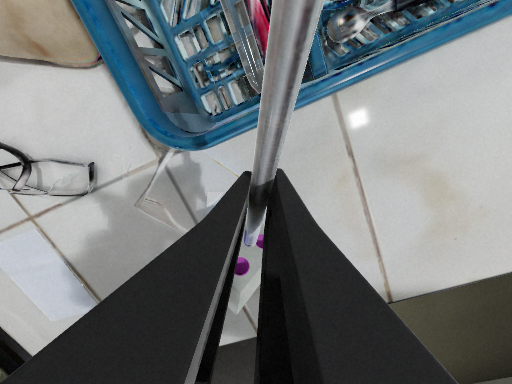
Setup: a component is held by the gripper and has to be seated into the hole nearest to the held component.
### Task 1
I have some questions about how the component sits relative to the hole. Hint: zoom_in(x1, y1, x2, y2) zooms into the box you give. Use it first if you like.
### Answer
zoom_in(210, 190, 310, 290)
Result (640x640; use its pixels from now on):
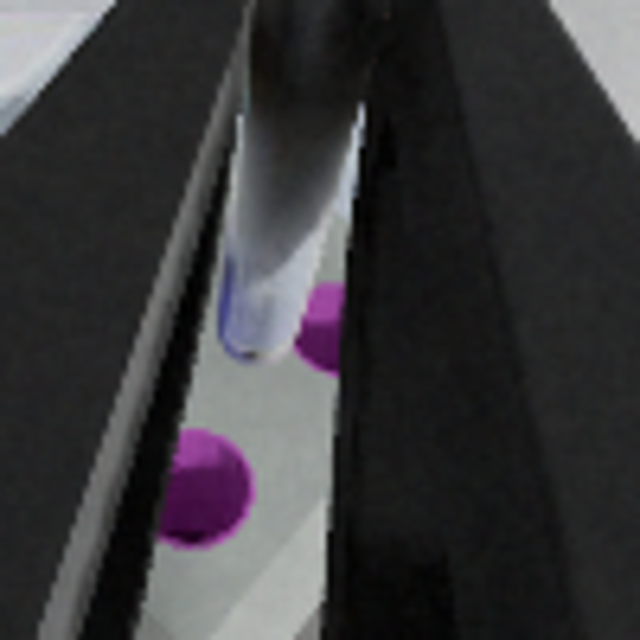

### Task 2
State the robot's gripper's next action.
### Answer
Tilt the component's tail end 12° further from the camera, pivoting on its leading end. Move the component 3.8 mm to the left and 2.6 mm nearer to the camera. Then slide it straight in.
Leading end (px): [257, 327]
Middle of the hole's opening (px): [193, 486]
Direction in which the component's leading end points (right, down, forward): [-0.10, 0.59, 0.80]
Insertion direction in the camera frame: [-0.12, 0.74, 0.66]
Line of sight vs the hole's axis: 26°
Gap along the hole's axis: 28.5 mm
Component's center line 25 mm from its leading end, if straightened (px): [288, 155]
